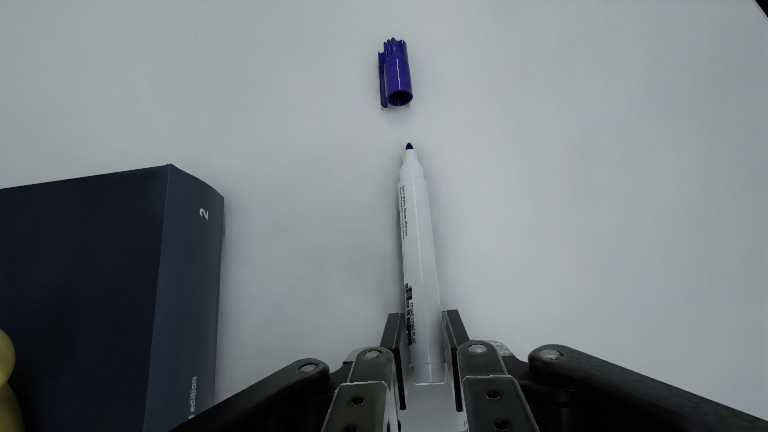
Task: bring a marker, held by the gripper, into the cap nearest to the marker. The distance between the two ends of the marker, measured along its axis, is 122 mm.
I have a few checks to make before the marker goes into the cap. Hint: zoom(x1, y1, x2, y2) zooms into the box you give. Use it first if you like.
zoom(320, 50, 470, 200)
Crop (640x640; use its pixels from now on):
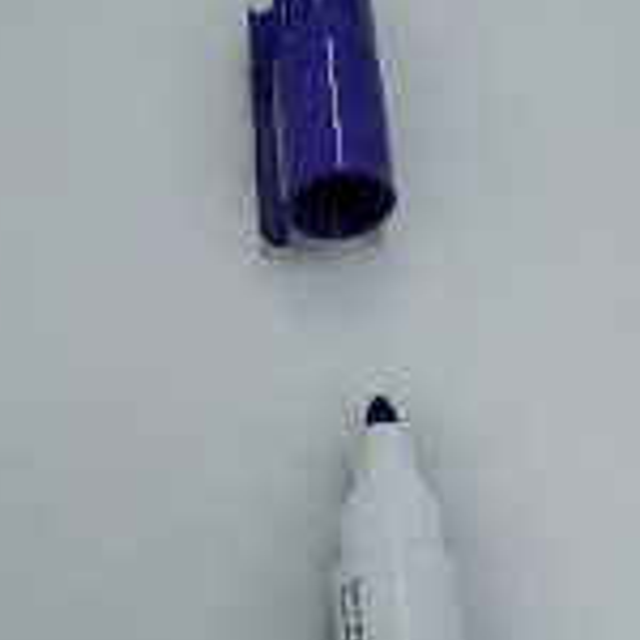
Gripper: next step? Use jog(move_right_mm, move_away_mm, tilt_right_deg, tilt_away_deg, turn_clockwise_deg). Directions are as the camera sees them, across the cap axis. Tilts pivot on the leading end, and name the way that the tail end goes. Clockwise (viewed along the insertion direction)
jog(-2.7, -3.3, 1, 12, 0)
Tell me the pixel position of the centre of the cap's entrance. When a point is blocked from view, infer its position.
(340, 206)
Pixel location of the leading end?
(379, 397)
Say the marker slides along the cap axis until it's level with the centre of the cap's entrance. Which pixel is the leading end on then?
(361, 218)
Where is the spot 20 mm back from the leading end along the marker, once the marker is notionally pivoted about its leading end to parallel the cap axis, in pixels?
(393, 535)
